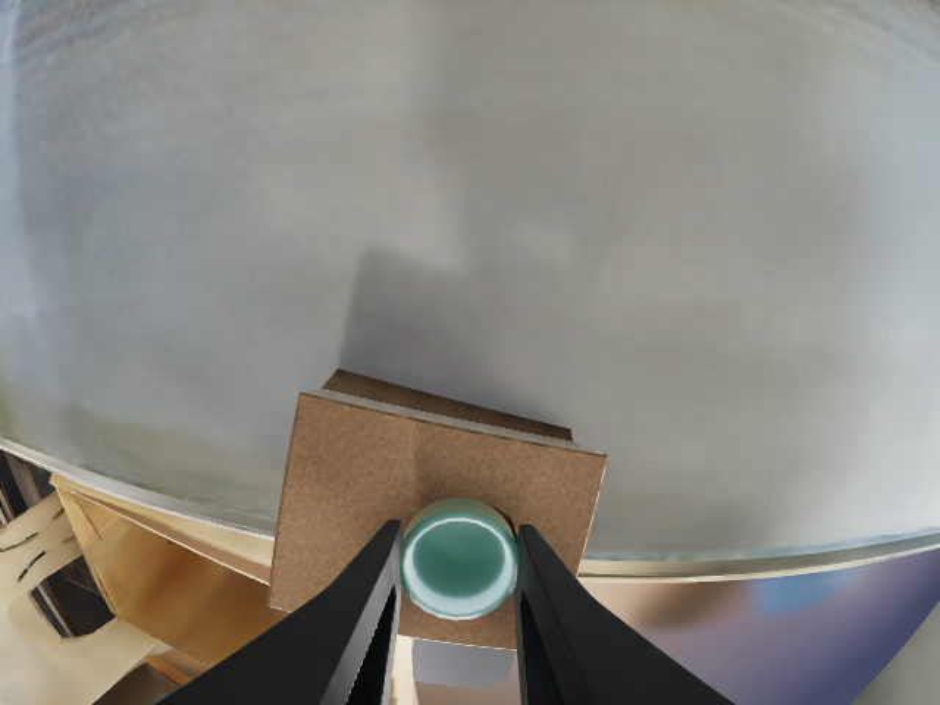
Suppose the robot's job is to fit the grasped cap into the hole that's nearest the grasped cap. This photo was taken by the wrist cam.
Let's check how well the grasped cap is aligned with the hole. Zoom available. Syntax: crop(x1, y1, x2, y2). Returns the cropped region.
crop(320, 450, 550, 680)
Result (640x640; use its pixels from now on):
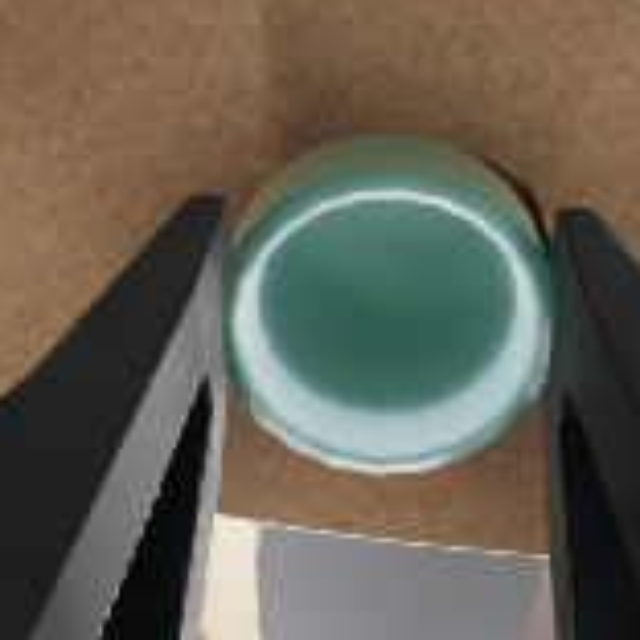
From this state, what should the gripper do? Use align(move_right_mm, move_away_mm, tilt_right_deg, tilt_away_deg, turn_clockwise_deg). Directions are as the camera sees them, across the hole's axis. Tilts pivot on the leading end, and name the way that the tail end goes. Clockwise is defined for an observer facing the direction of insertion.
align(2.1, 5.2, 5, 1, 0)
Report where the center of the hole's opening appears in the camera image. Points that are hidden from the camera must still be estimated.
(413, 290)
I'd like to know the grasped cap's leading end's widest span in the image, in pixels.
316
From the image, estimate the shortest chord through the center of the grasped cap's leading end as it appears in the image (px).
283
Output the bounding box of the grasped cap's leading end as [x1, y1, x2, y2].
[228, 133, 543, 417]
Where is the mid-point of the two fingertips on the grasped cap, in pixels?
(389, 255)
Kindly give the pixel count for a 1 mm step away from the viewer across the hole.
9.4
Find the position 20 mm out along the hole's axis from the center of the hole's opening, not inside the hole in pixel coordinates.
(441, 375)
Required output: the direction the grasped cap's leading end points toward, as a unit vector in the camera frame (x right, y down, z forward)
[-0.03, 0.05, 1.00]
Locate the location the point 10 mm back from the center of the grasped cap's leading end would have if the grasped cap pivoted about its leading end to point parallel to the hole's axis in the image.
(398, 323)
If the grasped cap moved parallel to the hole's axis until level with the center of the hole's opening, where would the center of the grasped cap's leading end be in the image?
(377, 249)
